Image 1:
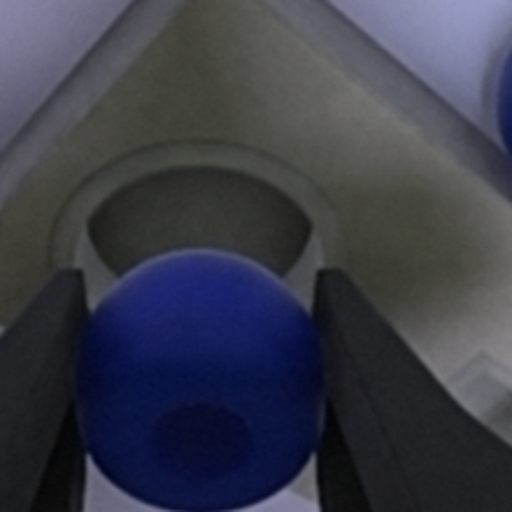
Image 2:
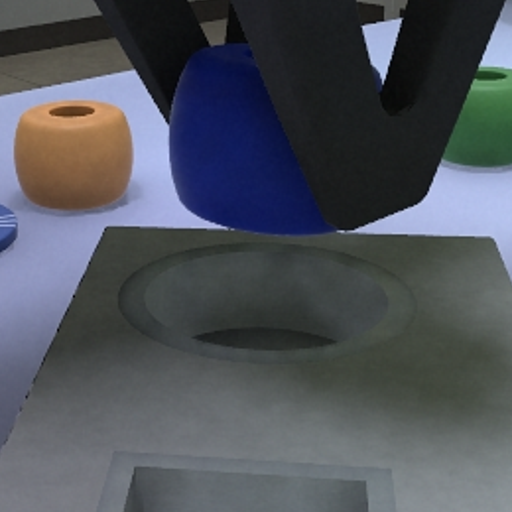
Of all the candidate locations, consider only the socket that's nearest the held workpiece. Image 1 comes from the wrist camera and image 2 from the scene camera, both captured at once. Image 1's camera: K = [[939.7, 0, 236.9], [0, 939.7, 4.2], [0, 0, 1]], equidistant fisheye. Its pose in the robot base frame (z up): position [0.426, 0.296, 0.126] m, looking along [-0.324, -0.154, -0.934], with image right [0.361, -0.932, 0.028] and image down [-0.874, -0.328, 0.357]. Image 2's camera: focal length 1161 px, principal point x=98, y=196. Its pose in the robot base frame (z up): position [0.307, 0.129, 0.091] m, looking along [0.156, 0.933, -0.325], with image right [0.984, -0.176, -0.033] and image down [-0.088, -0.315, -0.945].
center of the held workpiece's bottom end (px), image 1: x=200, y=329
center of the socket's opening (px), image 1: x=198, y=271
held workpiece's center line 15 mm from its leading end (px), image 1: x=200, y=406
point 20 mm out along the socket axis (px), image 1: x=197, y=373
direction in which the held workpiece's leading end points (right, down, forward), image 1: [-0.04, -0.26, 0.97]
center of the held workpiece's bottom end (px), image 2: x=268, y=212
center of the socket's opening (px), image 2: x=264, y=296
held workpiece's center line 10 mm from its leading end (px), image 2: x=276, y=139
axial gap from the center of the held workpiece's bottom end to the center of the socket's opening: 12.4 mm
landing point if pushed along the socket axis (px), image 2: x=267, y=296
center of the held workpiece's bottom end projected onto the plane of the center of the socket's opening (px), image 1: x=200, y=269
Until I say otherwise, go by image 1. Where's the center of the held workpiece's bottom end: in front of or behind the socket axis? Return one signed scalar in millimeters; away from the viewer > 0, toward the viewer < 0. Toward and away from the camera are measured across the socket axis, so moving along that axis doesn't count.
-0.2
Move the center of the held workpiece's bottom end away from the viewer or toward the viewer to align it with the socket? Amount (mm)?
0.2 mm away
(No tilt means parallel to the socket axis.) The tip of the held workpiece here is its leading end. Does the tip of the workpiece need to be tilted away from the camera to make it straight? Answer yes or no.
no
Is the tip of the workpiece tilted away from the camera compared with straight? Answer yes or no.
yes
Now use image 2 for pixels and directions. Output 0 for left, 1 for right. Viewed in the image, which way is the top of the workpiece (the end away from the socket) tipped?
1
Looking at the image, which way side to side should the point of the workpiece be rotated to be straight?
Right
